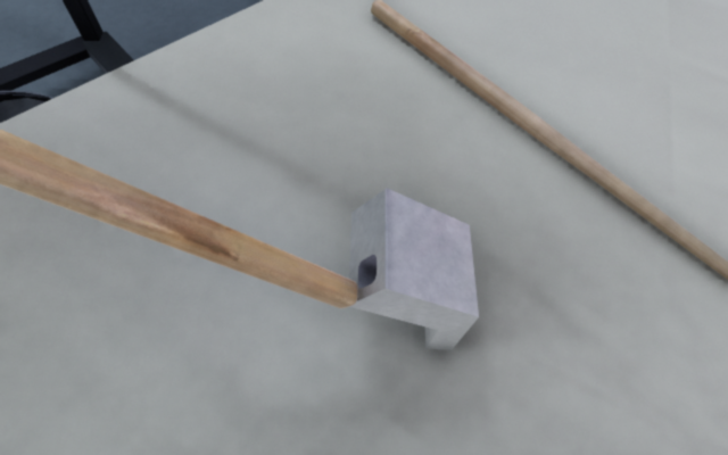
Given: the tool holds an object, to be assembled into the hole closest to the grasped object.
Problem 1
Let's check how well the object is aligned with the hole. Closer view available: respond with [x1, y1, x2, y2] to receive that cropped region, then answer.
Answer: [240, 210, 400, 370]
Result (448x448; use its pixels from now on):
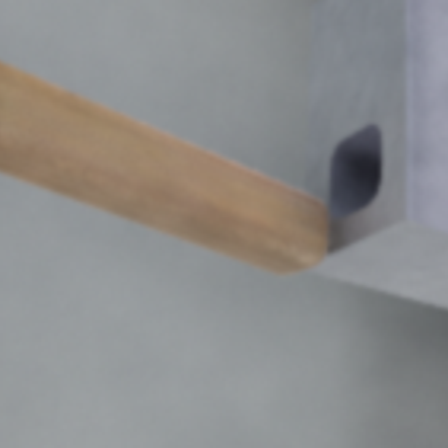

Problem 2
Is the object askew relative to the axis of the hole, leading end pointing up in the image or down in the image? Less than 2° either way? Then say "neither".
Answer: down

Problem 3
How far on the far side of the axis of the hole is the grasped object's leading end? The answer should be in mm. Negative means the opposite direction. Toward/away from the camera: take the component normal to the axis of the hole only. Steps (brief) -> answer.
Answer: Leading end at (309, 241), hole at (355, 171)
Gap along the axis ≈ 1.1 mm
Pushed straight in, it lands at (318, 243)
Its miss has a component of 15.2 px away from the camera
Scale that way ≈ 5.42 px/mm
Offset = 15.2 / 5.42 = 2.8 mm
So: 2.8

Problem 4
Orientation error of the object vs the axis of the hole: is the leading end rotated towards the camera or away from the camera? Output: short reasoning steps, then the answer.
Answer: If it were straight, the object would be seen about 58° from end-on
It's seen about 50° from end-on
Its tail end leans 58 - 50 = 8° towards the camera, so its leading end points away from the camera
So: away
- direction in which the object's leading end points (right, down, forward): [0.70, 0.37, 0.61]
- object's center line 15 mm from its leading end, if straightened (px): (178, 204)
